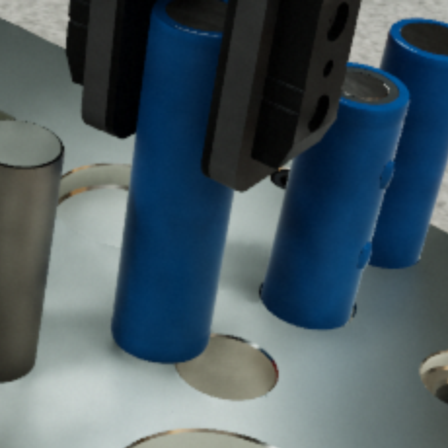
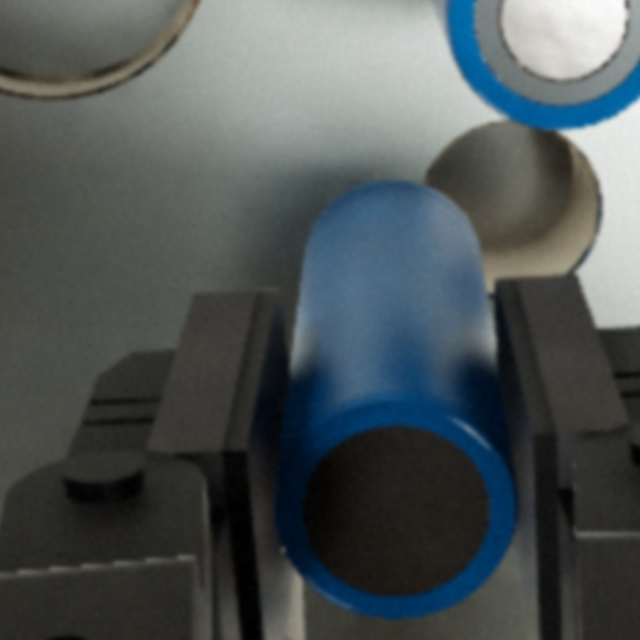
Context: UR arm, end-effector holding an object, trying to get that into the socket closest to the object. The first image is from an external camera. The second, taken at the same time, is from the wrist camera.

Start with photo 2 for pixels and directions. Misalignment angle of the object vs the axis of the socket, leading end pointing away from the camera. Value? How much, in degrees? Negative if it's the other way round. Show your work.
Leading end at (393, 262)
50 mm back along its center line: (395, 444)
If it were straight, that would be at (432, 453)
The difference has a component of 19.2 px closer to the camera
At about 11.44 px/mm, that's 19.2 / 11.44 = 1.7 mm
Its tail end leans asin(1.7 / 50) = 2° that way, so its leading end points farther from the camera
Answer: 2

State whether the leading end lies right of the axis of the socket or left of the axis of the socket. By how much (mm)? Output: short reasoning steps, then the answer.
Leading end at (393, 262), socket at (510, 211)
Gap along the axis ≈ 2.0 mm
Pushed straight in, it lands at (392, 256)
Its miss has a component of 126.5 px left
Scale that way ≈ 9.62 px/mm
Offset = 126.5 / 9.62 = 13.1 mm
Answer: left, 13.1 mm

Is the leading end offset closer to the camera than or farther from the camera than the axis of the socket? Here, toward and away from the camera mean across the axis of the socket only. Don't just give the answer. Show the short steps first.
Photo 2: leading end at (393, 262), socket at (510, 211)
Photo 1: leading end at (159, 336), socket at (226, 366)
Let g be the gap along the axis, d the offset away from photo 2's camera, and s the offset to the right in photo 2
s ≈ -13.1 mm
In photo 2 it looks 0.3 mm out along the axis: 0.3 g + 0.95 d + 0.1 s = 0.3
In photo 1 it looks 2.5 mm out along the axis: 0.8 g - 0.59 d - 0.12 s = 2.5
Solving: g = 2.0 mm, d = 1.1 mm
Answer: farther
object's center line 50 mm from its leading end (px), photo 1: (196, 89)
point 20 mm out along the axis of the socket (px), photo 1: (247, 277)
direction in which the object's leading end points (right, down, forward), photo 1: [-0.14, 0.84, 0.53]
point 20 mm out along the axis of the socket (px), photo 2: (534, 271)
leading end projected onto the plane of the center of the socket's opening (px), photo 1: (157, 345)
